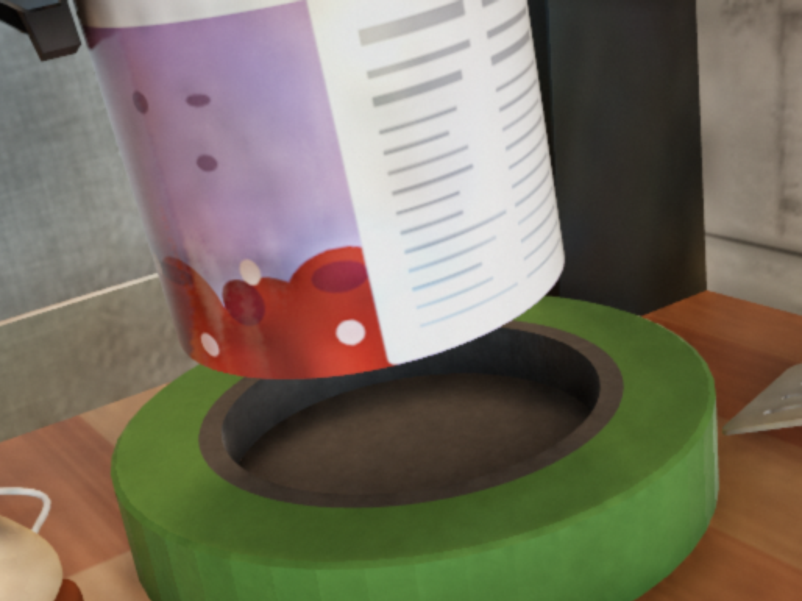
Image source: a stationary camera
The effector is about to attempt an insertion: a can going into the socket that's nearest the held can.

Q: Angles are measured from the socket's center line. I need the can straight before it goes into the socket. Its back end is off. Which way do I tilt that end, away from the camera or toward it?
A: Away from the camera.
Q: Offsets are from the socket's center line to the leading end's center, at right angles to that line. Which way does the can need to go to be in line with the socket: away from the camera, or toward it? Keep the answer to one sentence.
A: It needs to go away from the camera.
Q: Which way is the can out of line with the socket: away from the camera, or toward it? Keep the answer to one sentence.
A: It is out of line toward the camera.
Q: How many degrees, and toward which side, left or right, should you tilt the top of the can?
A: 3.6 degrees, right
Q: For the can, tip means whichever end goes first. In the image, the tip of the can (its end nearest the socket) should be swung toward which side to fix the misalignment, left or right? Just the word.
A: left
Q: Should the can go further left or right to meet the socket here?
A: right
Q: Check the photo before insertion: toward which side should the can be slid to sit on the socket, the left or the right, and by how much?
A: The right, 3.7 mm
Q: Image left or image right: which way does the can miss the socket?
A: Image left
